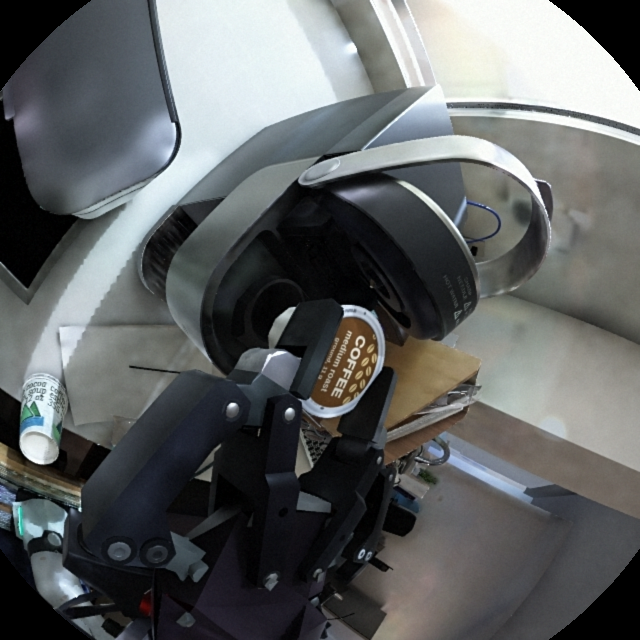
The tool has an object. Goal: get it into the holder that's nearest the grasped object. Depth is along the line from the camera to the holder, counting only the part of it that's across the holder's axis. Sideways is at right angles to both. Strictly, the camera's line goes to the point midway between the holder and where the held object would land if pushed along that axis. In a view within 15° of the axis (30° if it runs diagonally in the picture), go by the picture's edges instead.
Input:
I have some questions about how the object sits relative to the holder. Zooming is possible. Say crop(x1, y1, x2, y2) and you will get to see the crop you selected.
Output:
crop(150, 170, 420, 440)
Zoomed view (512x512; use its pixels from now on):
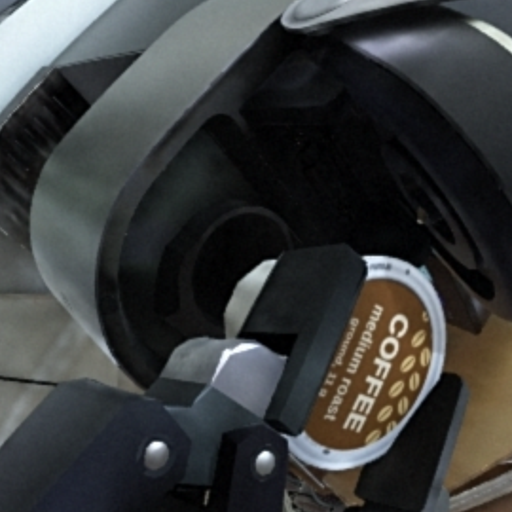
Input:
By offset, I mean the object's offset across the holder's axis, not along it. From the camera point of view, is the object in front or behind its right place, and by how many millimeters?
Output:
In front, 14.6 mm
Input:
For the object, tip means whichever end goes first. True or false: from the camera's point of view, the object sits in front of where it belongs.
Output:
True
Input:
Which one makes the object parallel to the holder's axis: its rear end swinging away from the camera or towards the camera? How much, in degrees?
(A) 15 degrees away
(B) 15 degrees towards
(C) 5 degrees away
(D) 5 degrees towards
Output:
A
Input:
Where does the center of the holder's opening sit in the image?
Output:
(243, 272)
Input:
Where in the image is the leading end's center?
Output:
(278, 318)
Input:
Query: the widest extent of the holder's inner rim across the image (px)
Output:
121
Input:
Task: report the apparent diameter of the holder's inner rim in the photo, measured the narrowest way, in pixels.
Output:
91
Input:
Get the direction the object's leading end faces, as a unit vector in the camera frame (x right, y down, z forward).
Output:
[-0.53, -0.20, 0.82]
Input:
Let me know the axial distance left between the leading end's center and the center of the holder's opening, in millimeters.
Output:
41.0
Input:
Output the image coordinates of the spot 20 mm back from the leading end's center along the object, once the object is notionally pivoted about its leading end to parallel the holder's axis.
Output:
(325, 344)
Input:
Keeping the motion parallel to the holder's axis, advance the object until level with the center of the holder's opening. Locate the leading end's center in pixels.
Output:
(205, 278)
